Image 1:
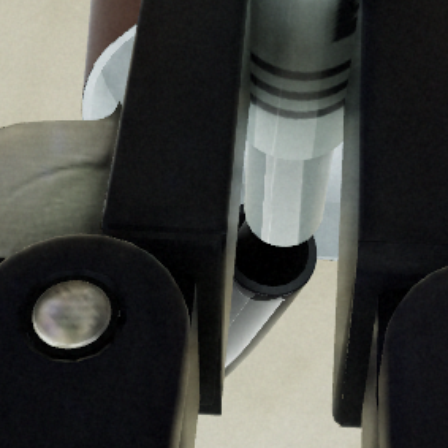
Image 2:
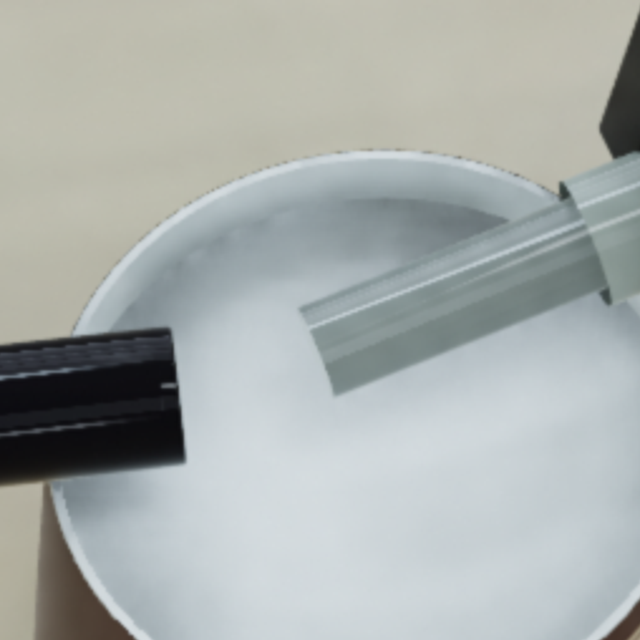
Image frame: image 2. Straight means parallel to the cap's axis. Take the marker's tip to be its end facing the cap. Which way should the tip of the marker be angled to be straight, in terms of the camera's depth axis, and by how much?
Away from the camera, 2°
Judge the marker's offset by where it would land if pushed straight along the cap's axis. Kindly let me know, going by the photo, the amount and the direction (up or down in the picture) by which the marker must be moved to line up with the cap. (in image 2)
Down, 2.4 mm
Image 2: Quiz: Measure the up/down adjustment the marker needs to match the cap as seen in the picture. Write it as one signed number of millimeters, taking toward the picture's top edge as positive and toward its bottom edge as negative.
-2.4 mm
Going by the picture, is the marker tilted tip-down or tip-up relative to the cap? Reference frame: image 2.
tip-down
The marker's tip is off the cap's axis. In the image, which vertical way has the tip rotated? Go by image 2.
Down
